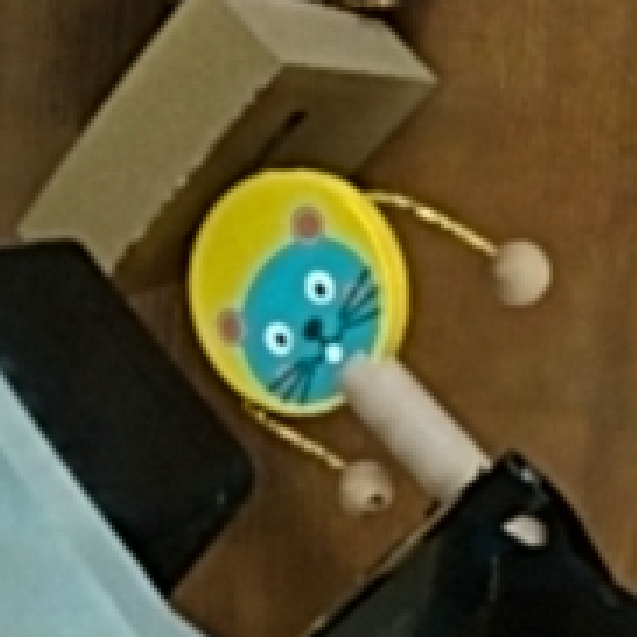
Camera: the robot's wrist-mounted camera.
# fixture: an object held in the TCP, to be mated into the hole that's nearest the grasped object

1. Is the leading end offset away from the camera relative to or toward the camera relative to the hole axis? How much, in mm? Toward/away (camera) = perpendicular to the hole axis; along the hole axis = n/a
Hard to tell from this view: somewhere between 15 mm toward and 4 mm toward. I'd look again from closer, or from another side.
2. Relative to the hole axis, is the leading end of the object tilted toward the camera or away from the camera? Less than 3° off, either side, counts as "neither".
Away
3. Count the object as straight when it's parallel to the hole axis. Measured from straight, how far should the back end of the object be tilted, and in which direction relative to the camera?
8°, away from the camera
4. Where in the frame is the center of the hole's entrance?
(242, 178)
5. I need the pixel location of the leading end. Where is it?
(220, 210)
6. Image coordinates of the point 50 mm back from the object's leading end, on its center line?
(368, 375)
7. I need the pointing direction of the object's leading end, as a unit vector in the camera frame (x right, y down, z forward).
[-0.68, -0.71, 0.16]
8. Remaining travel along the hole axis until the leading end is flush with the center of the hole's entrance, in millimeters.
4 mm
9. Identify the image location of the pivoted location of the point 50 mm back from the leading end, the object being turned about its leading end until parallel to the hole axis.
(369, 381)
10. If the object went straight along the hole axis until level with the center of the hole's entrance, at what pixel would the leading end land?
(208, 196)
